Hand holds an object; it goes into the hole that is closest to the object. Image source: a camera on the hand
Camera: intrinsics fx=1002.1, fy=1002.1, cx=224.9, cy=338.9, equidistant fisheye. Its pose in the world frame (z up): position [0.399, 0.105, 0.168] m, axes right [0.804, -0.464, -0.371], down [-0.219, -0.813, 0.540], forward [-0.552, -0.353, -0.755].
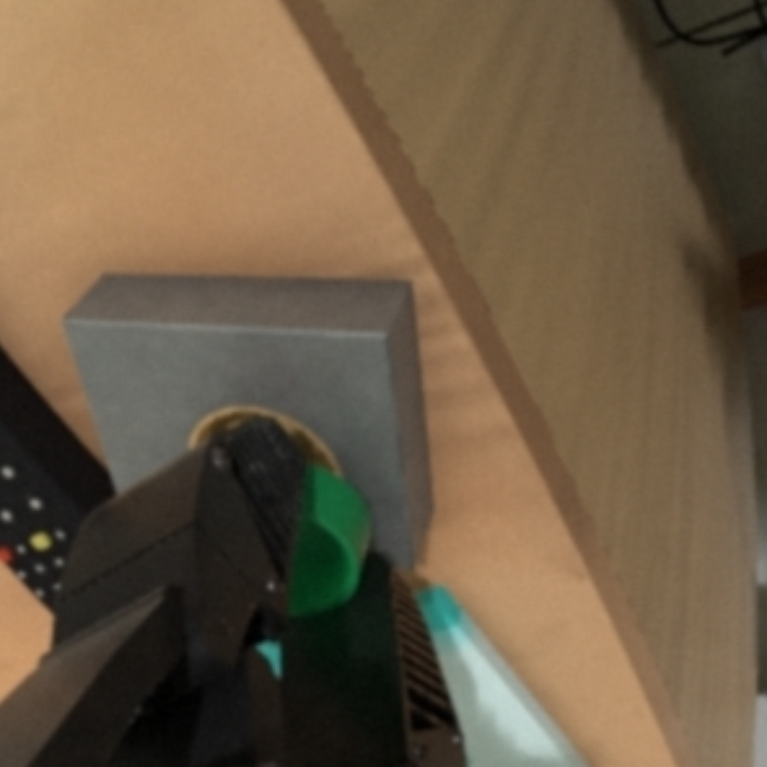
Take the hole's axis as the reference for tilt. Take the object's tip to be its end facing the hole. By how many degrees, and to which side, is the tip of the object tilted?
4° to the left

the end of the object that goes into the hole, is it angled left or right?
left

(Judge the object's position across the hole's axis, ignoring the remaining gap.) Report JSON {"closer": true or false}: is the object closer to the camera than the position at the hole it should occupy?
{"closer": false}

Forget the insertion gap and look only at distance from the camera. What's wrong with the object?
Too far from the camera.

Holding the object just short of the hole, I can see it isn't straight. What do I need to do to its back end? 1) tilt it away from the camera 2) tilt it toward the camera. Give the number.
1

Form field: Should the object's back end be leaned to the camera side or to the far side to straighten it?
The back end should be leaned 5° to the far side.

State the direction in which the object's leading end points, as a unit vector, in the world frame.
[-0.11, -0.01, -0.99]
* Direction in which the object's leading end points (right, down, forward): [0.28, -0.50, 0.82]
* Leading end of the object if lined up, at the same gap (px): [256, 487]

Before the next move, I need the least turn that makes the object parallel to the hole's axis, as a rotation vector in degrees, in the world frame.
[1, -6, 0]

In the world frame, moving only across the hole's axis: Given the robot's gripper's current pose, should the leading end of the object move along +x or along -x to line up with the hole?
-x
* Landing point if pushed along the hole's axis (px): [307, 499]
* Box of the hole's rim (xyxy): [194, 412, 337, 529]
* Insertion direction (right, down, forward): [0.37, -0.54, 0.76]

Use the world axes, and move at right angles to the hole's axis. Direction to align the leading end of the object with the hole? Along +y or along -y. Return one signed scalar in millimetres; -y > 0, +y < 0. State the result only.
-8.7
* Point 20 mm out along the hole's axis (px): [229, 537]
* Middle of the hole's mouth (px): [264, 473]
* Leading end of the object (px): [300, 514]
